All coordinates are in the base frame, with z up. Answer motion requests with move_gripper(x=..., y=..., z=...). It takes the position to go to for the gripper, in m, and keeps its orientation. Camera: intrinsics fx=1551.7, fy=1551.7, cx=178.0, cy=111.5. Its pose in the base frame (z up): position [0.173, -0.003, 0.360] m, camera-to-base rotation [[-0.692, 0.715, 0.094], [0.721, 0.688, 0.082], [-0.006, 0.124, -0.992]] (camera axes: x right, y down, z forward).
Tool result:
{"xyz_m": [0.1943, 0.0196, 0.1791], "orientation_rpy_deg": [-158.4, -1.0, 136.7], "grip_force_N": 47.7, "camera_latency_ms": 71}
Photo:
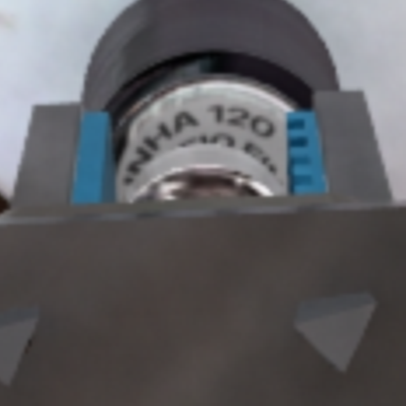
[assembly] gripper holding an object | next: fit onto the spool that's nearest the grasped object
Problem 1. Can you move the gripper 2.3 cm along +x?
move_gripper(x=0.2173, y=0.0196, z=0.1791)
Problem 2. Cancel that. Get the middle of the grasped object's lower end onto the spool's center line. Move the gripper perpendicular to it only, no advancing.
move_gripper(x=0.1929, y=0.0204, z=0.1791)
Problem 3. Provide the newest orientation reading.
[-158.4, -1.0, 136.7]
